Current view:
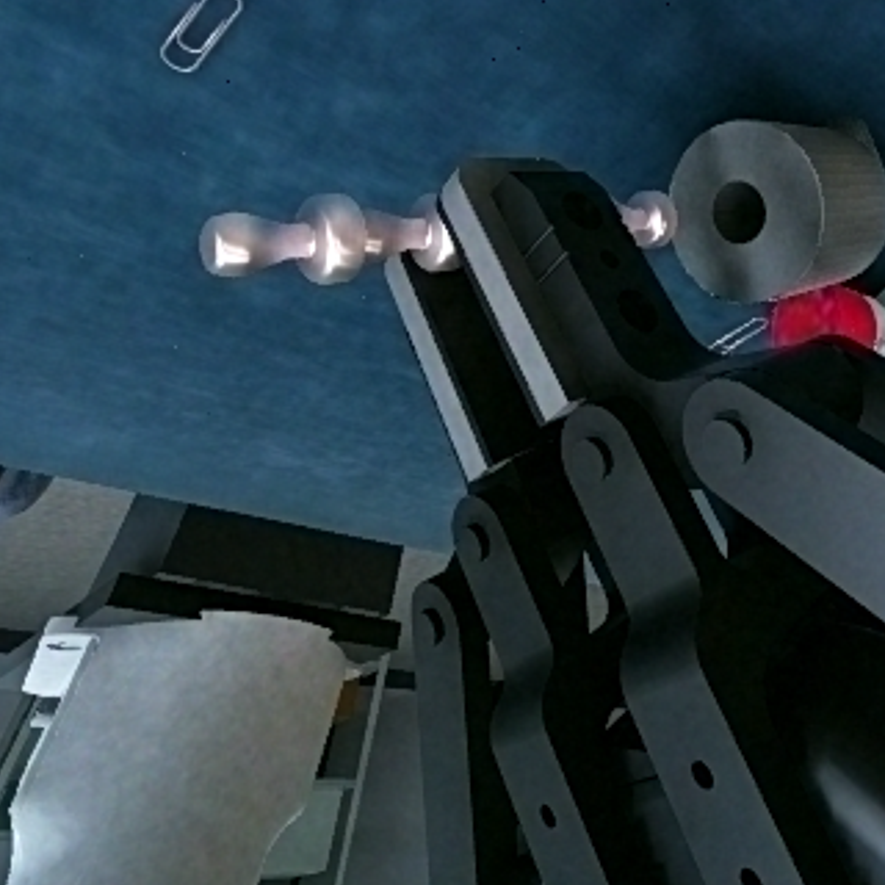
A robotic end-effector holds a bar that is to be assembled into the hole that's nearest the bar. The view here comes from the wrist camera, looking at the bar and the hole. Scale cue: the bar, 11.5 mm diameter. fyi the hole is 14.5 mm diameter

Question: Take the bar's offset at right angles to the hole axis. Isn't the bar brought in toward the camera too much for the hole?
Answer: No
